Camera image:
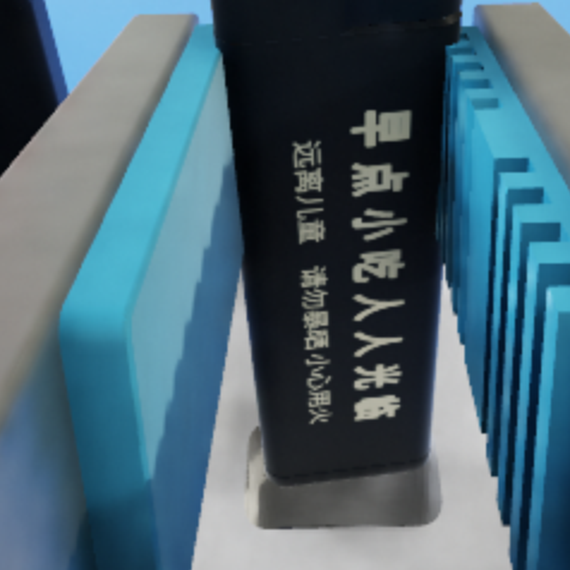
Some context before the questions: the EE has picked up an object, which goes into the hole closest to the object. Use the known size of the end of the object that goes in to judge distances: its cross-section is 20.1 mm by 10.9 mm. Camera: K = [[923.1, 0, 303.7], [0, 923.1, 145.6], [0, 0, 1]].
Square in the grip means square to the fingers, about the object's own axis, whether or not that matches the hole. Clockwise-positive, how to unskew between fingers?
+7°

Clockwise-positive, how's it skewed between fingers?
-7°

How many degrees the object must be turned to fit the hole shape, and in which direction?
7° clockwise

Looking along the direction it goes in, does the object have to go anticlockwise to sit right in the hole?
No
